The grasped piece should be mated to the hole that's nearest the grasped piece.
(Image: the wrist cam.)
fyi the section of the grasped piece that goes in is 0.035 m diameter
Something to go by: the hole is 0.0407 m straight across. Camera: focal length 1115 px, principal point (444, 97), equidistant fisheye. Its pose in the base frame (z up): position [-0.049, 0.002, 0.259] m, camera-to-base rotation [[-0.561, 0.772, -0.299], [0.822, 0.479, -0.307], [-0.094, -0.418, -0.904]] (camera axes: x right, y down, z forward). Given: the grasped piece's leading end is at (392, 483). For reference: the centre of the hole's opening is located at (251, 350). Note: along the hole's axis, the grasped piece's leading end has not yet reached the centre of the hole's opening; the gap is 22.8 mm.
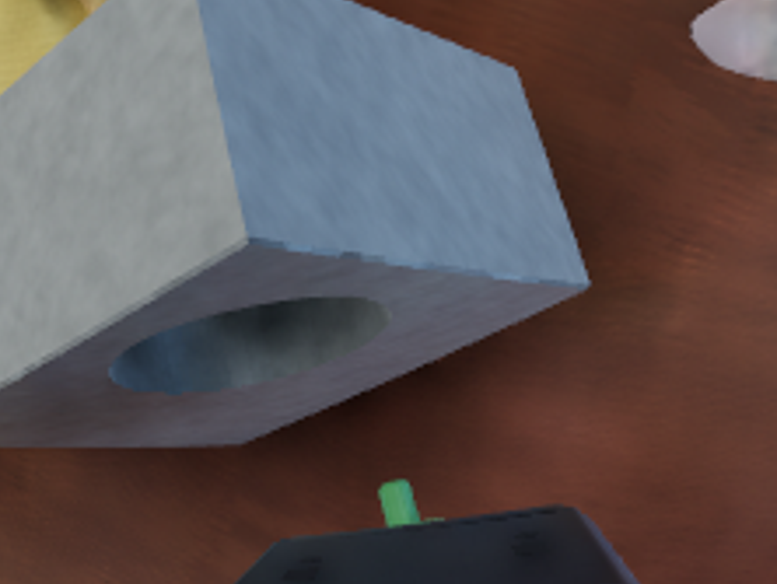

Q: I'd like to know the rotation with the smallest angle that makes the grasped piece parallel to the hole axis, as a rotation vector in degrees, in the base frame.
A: [-5, 4, 0]
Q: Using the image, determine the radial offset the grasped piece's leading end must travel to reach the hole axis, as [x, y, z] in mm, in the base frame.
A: [10.8, -9.0, 3.4]
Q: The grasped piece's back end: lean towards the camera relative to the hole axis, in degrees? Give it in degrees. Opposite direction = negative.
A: 6
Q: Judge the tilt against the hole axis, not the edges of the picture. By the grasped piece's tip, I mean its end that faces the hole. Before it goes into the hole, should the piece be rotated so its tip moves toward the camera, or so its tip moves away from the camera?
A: It should be rotated so its tip moves toward the camera.
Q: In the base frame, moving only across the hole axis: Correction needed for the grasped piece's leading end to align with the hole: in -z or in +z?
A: +z
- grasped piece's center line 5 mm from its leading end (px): (401, 517)
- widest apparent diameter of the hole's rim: 286 px
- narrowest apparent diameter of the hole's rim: 77 px
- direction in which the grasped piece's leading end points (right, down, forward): [-0.27, -0.81, 0.52]
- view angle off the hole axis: 75°
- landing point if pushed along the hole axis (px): (350, 328)
